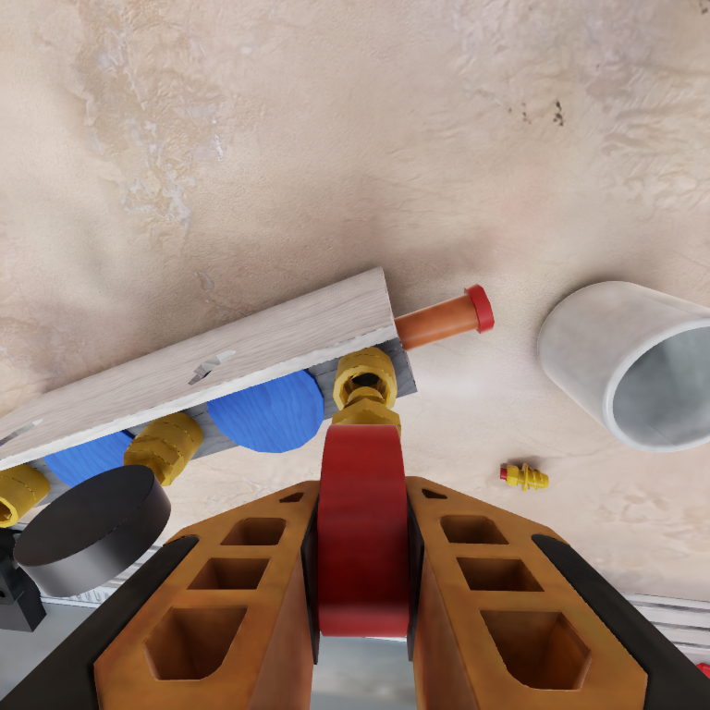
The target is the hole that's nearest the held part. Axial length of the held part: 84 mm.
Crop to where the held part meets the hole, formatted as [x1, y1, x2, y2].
[250, 310, 460, 520]
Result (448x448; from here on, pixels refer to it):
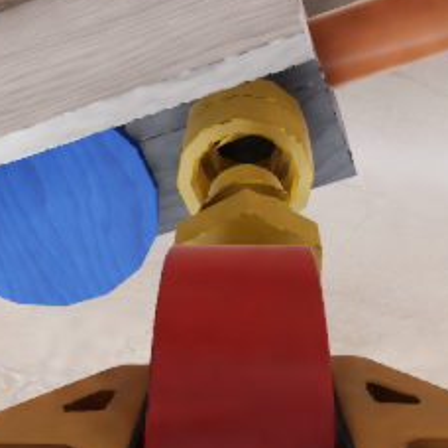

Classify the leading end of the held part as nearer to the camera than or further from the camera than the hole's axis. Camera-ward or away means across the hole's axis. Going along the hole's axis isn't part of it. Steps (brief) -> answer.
Leading end at (246,192), hole at (244,180)
Gap along the axis ≈ 9.6 mm
Pushed straight in, it lands at (246,168)
Its miss has a component of 11.5 px nearer to the camera
Scale that way ≈ 4.05 px/mm
Offset = 11.5 / 4.05 = 2.8 mm
Answer: Nearer

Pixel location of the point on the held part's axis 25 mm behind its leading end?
(247,269)

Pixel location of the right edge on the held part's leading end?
(282,193)

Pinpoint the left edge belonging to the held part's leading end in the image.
(210,192)

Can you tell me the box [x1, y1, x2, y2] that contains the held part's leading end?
[210, 160, 282, 223]

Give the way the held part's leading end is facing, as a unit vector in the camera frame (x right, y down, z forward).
[0.02, -0.39, 0.92]
